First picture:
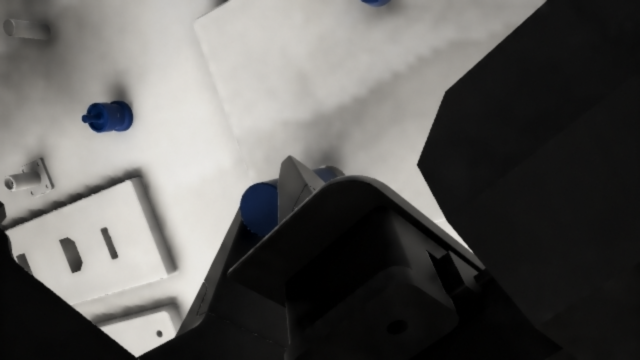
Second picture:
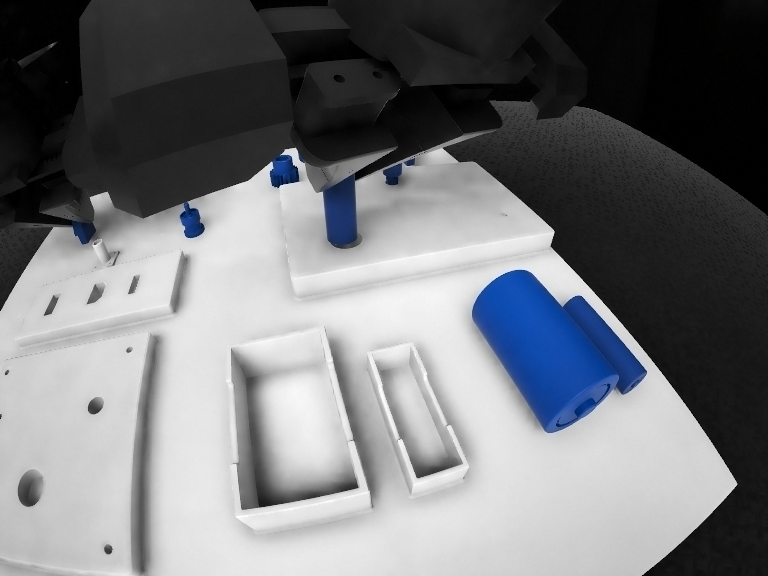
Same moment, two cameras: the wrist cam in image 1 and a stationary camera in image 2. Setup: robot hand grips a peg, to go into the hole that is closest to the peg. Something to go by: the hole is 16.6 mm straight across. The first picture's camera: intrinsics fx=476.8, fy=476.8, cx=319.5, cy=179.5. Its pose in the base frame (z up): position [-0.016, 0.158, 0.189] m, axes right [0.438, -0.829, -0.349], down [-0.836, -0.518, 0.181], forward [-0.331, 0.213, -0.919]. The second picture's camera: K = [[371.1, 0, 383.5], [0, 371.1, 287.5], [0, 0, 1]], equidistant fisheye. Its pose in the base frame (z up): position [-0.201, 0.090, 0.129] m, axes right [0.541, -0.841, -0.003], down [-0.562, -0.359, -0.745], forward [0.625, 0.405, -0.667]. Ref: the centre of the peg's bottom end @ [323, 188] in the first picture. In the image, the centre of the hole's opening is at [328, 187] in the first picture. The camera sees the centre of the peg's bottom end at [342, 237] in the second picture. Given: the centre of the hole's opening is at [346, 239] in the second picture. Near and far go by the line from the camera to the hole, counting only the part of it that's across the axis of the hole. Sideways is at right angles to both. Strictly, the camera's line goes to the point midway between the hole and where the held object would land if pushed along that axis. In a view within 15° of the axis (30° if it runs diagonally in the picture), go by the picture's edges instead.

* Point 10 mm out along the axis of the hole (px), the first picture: [319, 192]
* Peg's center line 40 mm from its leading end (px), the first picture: [277, 205]
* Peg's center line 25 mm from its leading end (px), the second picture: [339, 193]
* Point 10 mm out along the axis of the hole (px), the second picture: [345, 222]
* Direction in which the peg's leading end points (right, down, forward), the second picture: [0.01, 0.79, 0.61]
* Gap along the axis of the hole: 1 mm
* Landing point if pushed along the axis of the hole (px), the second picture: [342, 239]
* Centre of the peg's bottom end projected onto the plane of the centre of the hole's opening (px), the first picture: [324, 187]

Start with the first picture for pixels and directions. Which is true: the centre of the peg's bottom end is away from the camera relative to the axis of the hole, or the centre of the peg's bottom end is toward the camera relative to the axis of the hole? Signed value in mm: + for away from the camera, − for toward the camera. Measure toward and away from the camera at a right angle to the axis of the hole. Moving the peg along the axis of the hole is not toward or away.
2

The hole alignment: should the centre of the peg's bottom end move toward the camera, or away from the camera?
Toward
